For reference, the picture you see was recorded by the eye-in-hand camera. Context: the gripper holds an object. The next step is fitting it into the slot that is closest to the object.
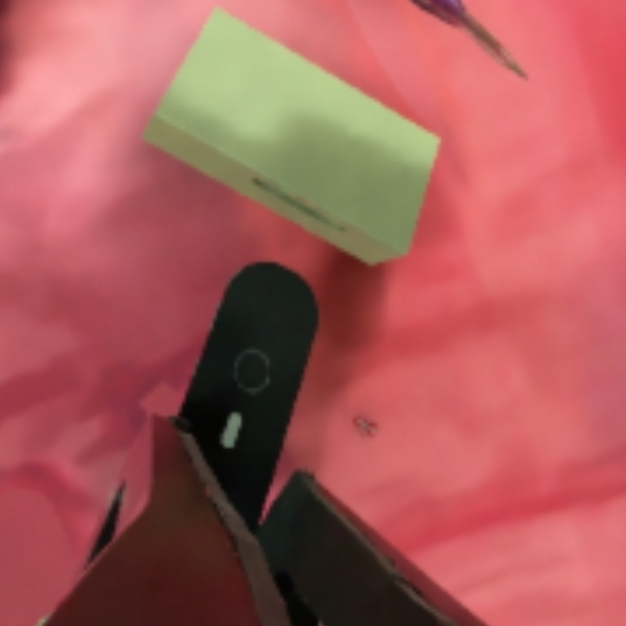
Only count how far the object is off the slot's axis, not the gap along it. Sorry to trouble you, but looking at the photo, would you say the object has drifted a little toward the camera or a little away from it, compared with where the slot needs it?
away

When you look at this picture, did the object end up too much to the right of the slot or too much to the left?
right

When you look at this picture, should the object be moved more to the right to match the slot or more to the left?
left

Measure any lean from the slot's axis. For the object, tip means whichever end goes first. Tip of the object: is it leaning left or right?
Left.

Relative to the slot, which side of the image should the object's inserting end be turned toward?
Right

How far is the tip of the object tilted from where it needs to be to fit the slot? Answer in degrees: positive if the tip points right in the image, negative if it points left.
-2°
